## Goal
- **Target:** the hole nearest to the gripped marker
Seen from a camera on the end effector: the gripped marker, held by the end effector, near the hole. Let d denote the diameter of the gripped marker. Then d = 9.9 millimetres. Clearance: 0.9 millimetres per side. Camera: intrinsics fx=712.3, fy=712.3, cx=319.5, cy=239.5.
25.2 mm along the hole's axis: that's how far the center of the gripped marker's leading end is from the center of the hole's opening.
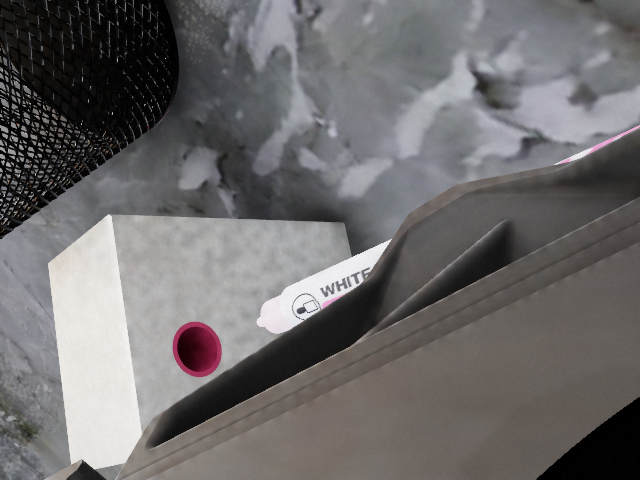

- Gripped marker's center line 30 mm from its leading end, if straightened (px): [343, 288]
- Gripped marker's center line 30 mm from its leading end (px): [345, 287]
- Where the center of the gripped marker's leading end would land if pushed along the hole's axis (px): [202, 346]
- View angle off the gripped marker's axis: 38.7°
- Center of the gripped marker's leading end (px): [258, 323]
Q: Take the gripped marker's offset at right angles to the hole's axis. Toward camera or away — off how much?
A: 1.6 mm away from the camera.
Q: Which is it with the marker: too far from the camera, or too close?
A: Too far from the camera, 1.6 mm.
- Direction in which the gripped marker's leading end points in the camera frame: [-0.64, 0.33, 0.70]
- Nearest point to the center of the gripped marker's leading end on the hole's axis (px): [253, 326]
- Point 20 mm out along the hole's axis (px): [241, 331]
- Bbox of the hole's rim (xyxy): [177, 326, 217, 371]
